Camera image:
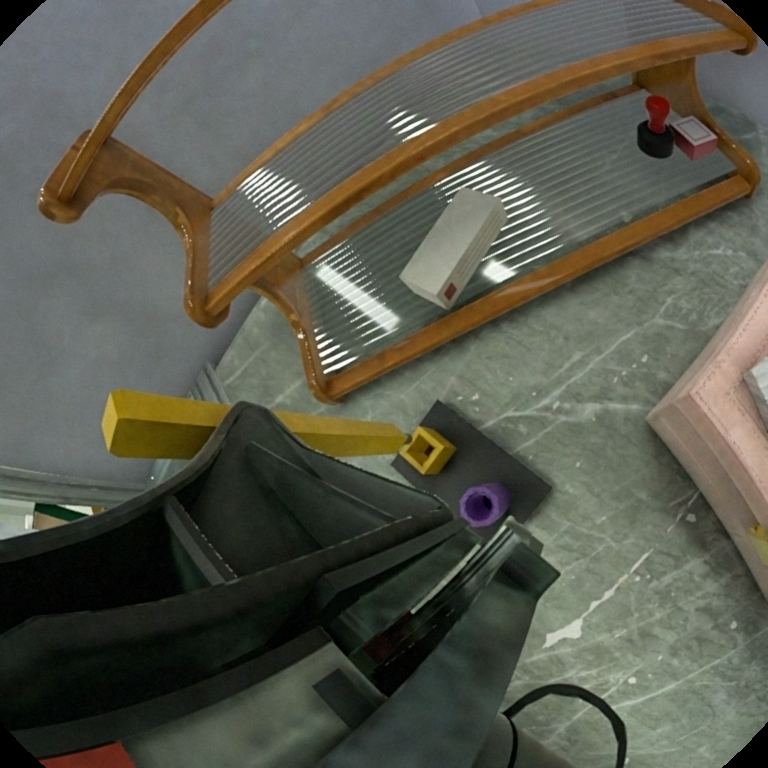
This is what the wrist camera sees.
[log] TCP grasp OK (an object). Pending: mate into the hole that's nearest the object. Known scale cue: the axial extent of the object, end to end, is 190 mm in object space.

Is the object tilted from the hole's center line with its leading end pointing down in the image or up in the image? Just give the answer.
up
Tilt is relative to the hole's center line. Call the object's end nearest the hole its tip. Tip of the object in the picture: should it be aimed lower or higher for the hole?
lower
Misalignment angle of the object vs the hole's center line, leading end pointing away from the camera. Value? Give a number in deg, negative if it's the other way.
0.6
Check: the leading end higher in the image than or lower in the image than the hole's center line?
higher
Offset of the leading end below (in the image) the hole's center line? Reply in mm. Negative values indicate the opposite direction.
-7
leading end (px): [409, 439]
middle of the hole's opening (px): [420, 449]
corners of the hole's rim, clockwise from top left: [419, 434], [435, 447], [422, 465], [406, 451]
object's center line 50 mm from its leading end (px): [371, 438]
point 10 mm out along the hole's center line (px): [415, 449]
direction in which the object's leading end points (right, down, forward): [0.49, 0.14, 0.86]
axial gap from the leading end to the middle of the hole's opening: 22 mm
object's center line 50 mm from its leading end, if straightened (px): [371, 432]
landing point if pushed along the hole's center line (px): [421, 441]
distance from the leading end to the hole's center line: 7 mm
